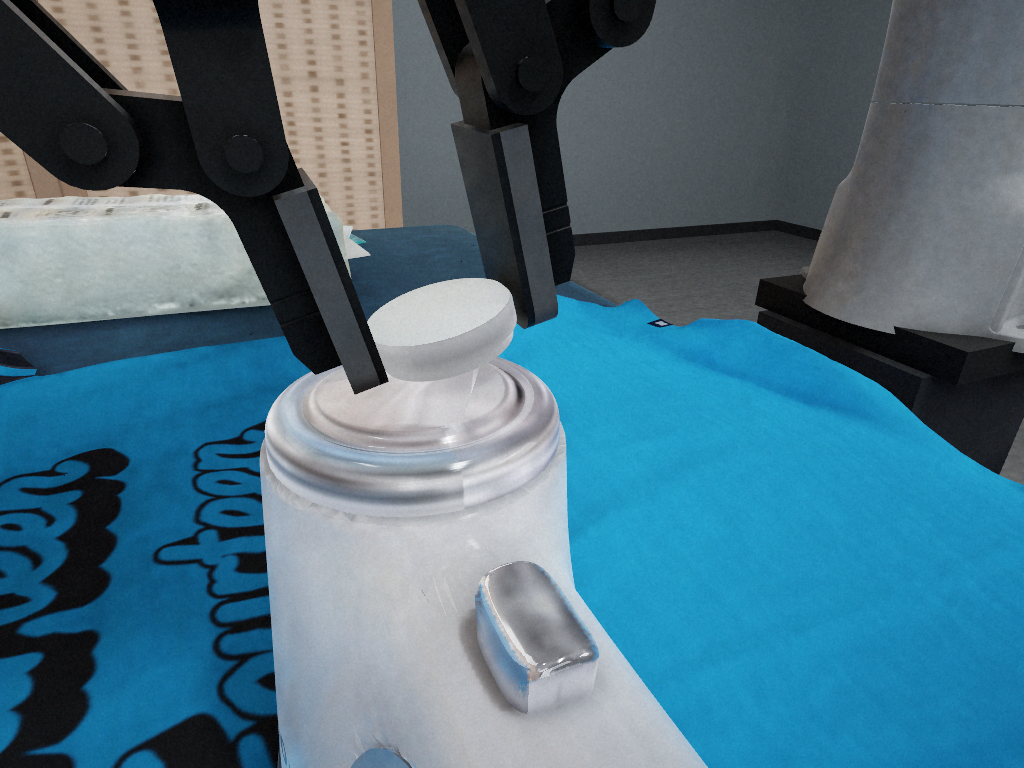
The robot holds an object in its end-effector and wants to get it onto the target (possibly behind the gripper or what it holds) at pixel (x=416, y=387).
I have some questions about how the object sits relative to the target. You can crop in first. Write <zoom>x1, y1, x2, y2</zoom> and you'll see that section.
<zoom>210, 170, 620, 580</zoom>
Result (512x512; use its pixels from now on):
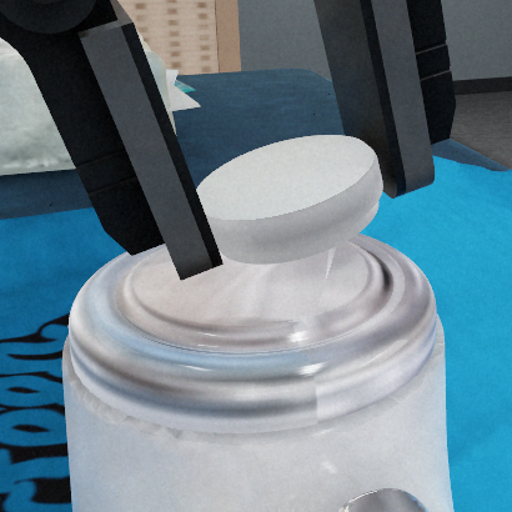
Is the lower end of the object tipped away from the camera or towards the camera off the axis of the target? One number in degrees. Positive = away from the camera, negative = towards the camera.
+4
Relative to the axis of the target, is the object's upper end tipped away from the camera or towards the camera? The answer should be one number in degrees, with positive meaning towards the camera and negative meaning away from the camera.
+4
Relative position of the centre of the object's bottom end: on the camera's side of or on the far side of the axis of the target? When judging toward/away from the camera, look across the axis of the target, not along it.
Far side
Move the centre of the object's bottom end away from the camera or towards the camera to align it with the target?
Towards
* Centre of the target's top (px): (257, 271)
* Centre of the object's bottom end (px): (297, 219)
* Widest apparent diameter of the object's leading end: 169 px
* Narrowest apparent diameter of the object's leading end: 73 px
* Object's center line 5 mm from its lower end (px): (289, 192)
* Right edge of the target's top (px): (386, 267)
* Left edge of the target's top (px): (122, 275)
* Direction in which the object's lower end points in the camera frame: [0.21, 0.84, 0.50]
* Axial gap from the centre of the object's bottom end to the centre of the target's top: 4.6 mm
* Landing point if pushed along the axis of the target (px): (297, 245)
